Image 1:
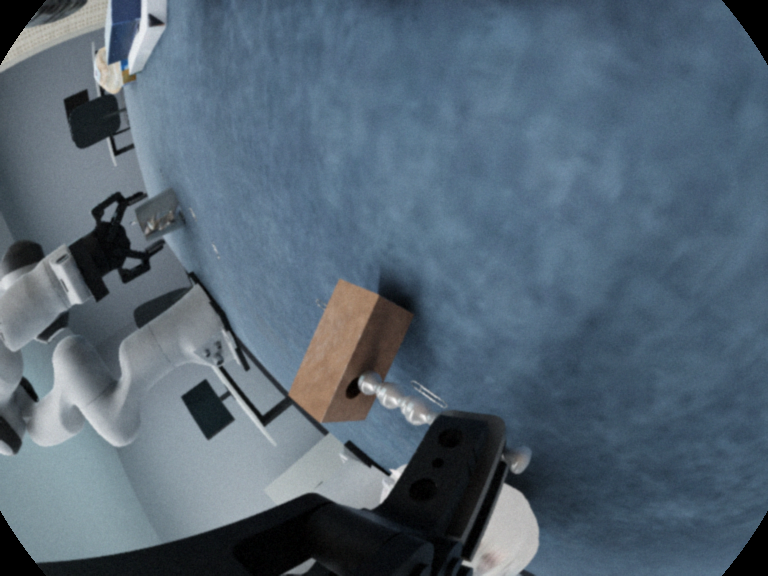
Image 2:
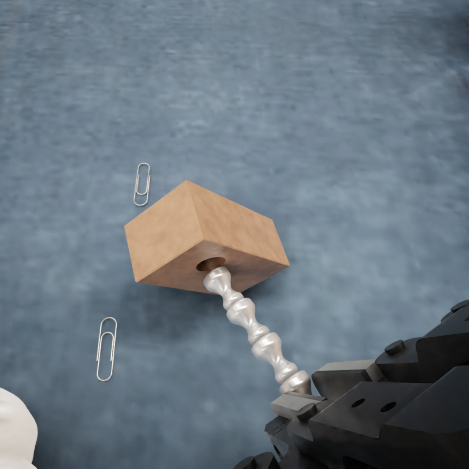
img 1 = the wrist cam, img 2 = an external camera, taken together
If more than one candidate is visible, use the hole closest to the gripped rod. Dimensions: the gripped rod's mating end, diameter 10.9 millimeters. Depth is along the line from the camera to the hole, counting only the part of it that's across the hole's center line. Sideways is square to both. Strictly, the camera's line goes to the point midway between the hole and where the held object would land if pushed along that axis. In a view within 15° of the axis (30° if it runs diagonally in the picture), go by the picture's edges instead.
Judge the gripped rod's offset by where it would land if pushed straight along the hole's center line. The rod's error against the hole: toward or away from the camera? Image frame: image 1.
Away
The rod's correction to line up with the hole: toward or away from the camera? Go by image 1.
Toward
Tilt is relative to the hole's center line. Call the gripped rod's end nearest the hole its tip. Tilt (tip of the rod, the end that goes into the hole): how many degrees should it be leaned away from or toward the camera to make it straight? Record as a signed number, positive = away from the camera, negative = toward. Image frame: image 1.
-18°
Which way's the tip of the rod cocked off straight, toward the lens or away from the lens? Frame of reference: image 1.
Away
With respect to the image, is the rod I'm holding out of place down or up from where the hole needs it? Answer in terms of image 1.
up
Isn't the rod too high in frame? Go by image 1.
Yes
